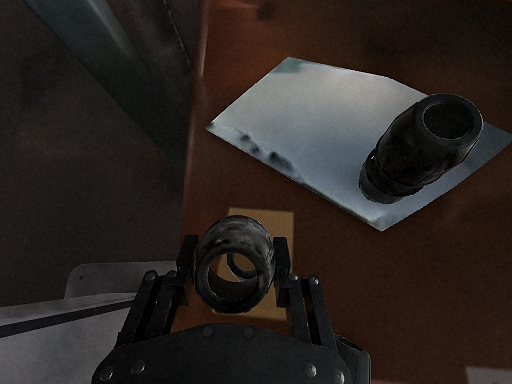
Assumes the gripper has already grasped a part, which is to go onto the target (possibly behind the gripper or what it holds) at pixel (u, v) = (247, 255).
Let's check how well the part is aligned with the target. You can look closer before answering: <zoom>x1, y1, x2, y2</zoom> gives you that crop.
<zoom>190, 210, 290, 310</zoom>
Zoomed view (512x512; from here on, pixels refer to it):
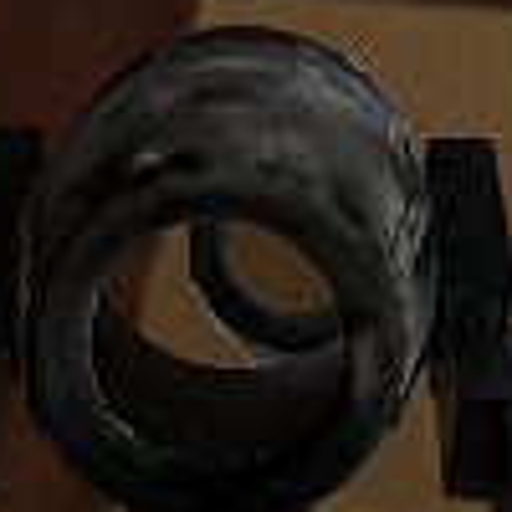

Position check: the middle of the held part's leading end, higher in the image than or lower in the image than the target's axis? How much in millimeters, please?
1 mm higher

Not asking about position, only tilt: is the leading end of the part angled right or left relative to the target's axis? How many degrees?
9 degrees left

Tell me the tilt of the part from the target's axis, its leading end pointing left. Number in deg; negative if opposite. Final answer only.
9

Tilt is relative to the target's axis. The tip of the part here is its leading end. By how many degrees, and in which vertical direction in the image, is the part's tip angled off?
19° up

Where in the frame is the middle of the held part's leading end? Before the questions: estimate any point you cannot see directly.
(241, 210)

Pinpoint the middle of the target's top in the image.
(295, 234)

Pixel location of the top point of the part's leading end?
(242, 23)

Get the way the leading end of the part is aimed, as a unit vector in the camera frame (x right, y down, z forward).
[-0.02, -0.04, 1.00]

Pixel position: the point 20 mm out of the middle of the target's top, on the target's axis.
(271, 226)

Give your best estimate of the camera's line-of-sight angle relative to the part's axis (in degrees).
16

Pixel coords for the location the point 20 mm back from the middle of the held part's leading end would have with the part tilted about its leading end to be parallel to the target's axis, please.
(204, 198)

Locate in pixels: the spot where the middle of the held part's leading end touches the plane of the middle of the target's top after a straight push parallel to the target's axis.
(295, 228)

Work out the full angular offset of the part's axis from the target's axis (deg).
21
